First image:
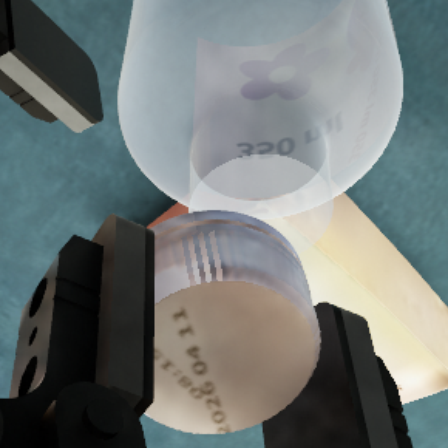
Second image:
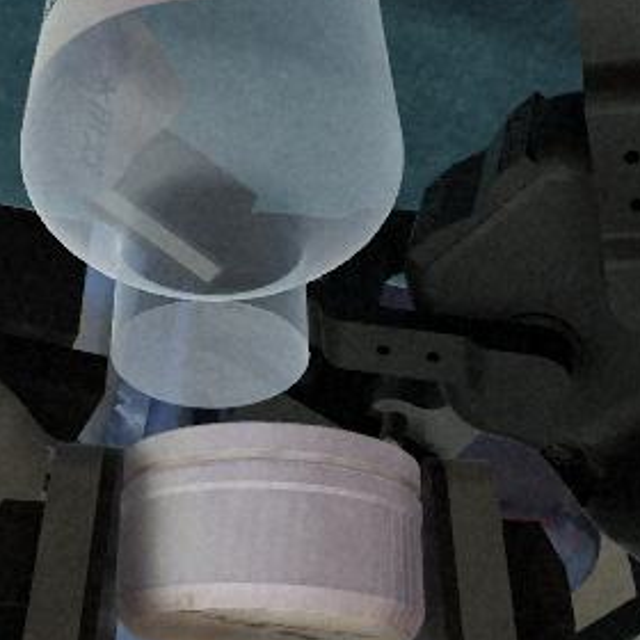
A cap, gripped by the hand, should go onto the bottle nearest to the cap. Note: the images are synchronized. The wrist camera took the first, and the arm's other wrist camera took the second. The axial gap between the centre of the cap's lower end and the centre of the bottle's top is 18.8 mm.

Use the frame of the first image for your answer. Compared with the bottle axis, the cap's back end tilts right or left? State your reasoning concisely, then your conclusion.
Leading end at [205, 295]
10 mm back along its center line: [213, 330]
If it were straight, that would be at [205, 338]
The difference has a component of 8.6 px right
At about 6.37 px/mm, that's 8.6 / 6.37 = 1.4 mm
Its back end leans asin(1.4 / 10) = 8° that way, so its leading end points left
Answer: right

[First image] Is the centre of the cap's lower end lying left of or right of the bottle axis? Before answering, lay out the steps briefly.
Leading end at [205, 295], bottle at [260, 211]
Gap along the axis ≈ 18.8 mm
Pushed straight on, it lands at [203, 223]
Its miss has a component of 56.7 px left
Scale that way ≈ 5.69 px/mm
Offset = 56.7 / 5.69 = 10.0 mm
Answer: left

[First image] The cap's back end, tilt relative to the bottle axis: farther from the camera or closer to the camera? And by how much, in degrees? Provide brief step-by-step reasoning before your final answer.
If it were straight, the cap would be seen about 44° from end-on
It's seen about 35° from end-on
Its back end leans 44 - 35 = 9° closer to the camera, so its leading end points farther from the camera
Answer: 9° closer

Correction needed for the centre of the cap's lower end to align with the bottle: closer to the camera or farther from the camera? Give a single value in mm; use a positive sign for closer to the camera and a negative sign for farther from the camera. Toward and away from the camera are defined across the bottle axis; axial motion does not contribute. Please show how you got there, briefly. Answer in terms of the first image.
The first image: leading end at [205, 295], bottle at [260, 211]
The second image: leading end at [271, 468], bottle at [210, 357]
Let g be the gap along the axis, d the offset away from the first image's camera, and s the offset to the right in the first image
s ≈ -10.0 mm
In the first image it looks 13.1 mm out along the axis: 0.63 g + 0.77 d + 0.03 s = 13.1
In the second image it looks 12.0 mm out along the axis: 0.84 g - 0.45 d + 0.3 s = 12.0
Solving: g = 18.9 mm, d = 1.9 mm
Answer: 1.9

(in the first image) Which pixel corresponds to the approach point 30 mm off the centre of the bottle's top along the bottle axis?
[270, 332]

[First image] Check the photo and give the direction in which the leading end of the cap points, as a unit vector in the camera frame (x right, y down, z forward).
[0.00, -0.53, 0.85]

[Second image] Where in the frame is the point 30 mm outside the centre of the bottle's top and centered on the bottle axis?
[203, 594]

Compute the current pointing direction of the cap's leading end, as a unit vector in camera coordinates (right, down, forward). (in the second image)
[0.04, -0.84, 0.54]

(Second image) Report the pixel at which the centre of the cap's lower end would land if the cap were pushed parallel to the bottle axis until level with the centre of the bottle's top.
[269, 326]
